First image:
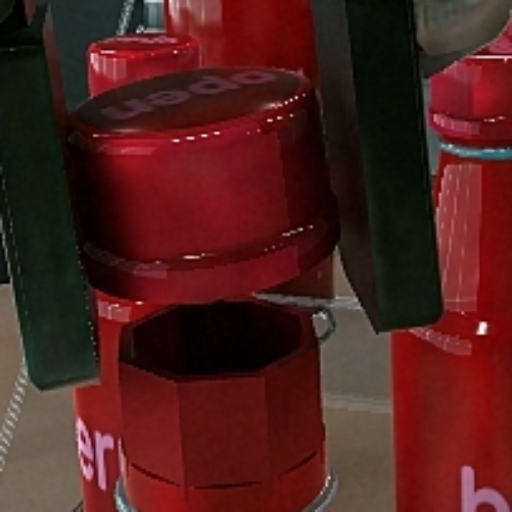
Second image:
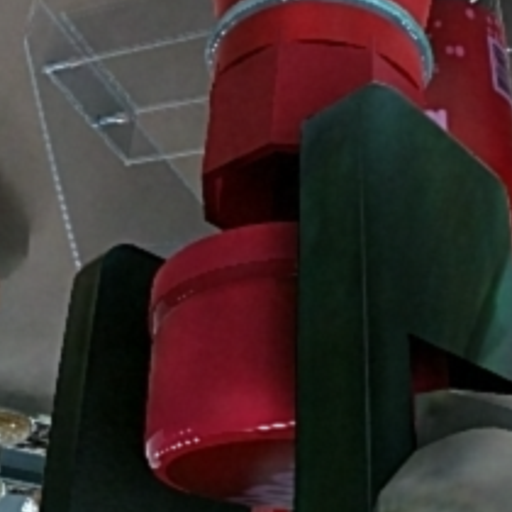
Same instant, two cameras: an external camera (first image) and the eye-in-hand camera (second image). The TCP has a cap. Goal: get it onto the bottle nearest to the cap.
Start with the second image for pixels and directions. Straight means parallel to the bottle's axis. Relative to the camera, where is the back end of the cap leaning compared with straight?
Toward the camera
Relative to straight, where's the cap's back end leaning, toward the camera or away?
It's leaning toward the camera.
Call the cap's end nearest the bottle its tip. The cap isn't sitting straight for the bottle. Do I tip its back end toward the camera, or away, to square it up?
Away
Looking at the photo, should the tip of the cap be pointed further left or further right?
It should be pointed further right.
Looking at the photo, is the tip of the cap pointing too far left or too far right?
It's pointing too far left.
